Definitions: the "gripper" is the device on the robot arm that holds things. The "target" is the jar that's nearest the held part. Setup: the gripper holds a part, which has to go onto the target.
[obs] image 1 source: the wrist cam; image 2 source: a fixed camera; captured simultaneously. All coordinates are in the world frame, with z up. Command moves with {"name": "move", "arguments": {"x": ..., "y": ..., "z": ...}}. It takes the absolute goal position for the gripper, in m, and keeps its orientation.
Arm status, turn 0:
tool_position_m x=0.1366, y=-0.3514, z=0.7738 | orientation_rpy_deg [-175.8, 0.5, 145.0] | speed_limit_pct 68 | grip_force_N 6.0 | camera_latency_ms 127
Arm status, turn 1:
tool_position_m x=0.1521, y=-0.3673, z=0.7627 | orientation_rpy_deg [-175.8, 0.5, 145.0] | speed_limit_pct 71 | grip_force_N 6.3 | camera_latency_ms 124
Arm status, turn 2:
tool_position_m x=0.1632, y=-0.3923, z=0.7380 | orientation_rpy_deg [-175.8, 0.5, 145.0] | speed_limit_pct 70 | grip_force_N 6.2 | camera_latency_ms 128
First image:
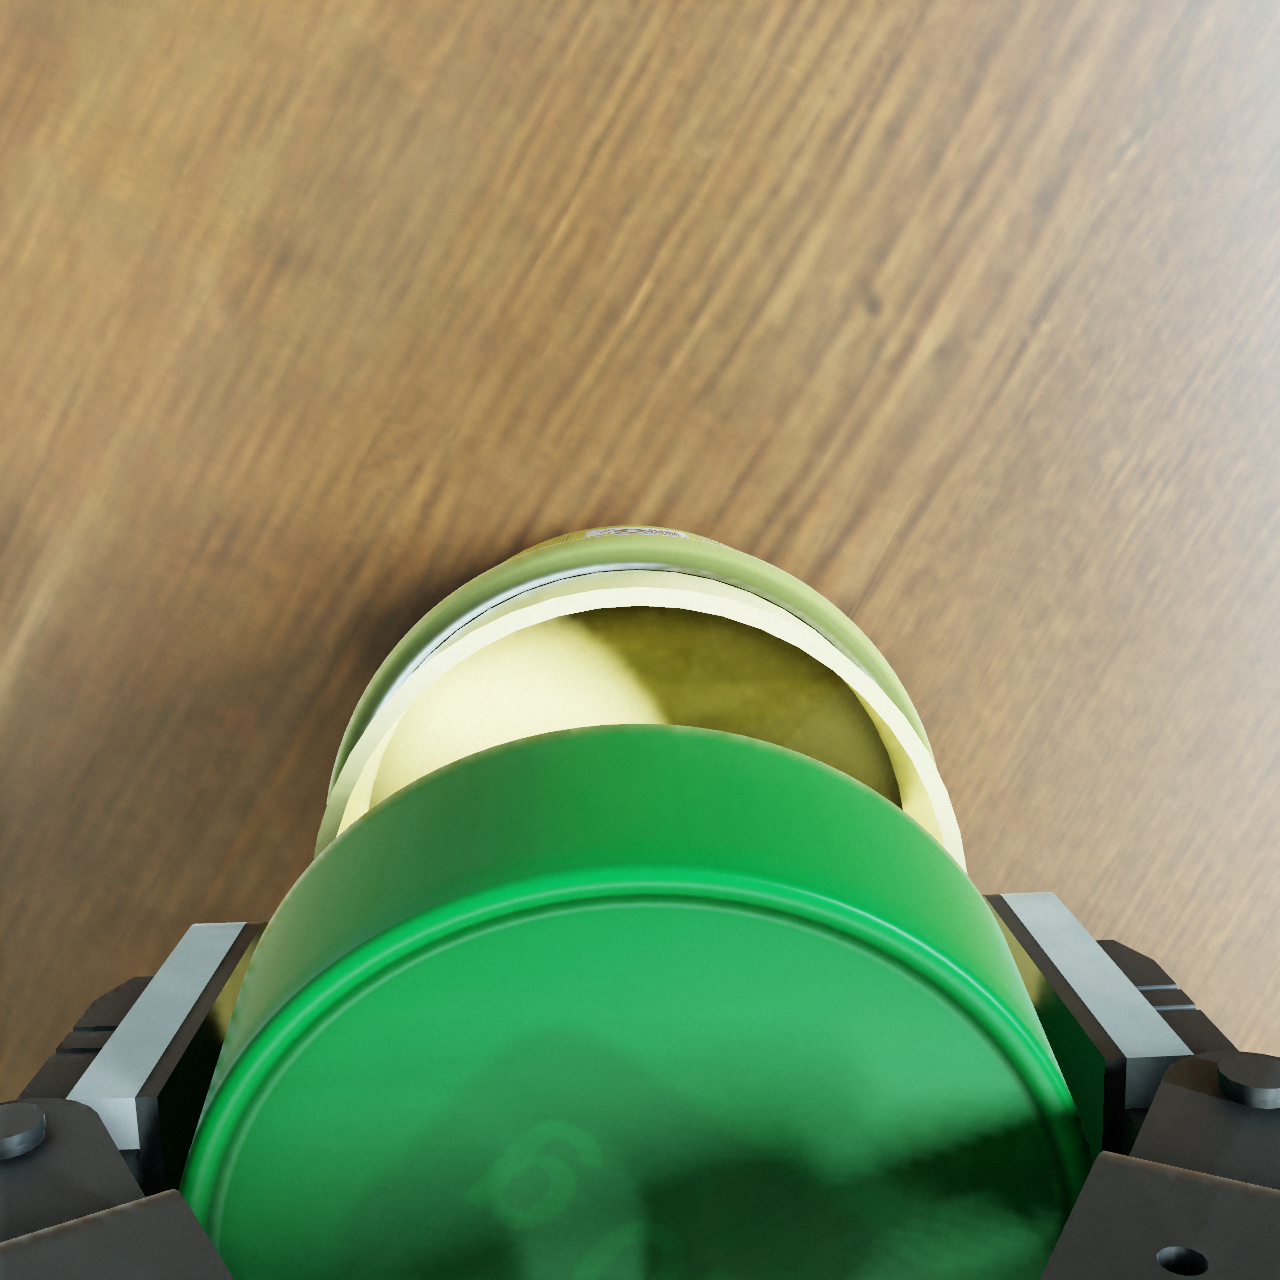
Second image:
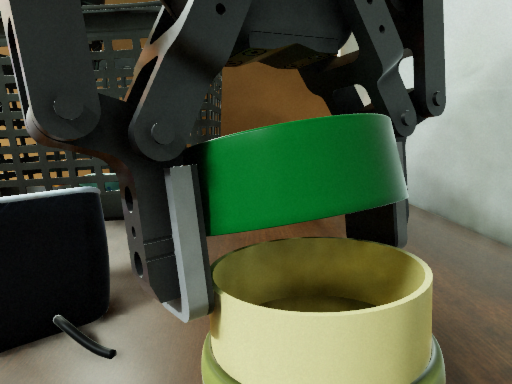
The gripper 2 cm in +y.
{"name": "move", "arguments": {"x": 0.1632, "y": -0.3723, "z": 0.7380}}

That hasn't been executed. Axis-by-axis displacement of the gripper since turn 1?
x=0.0111, y=-0.0250, z=-0.0247
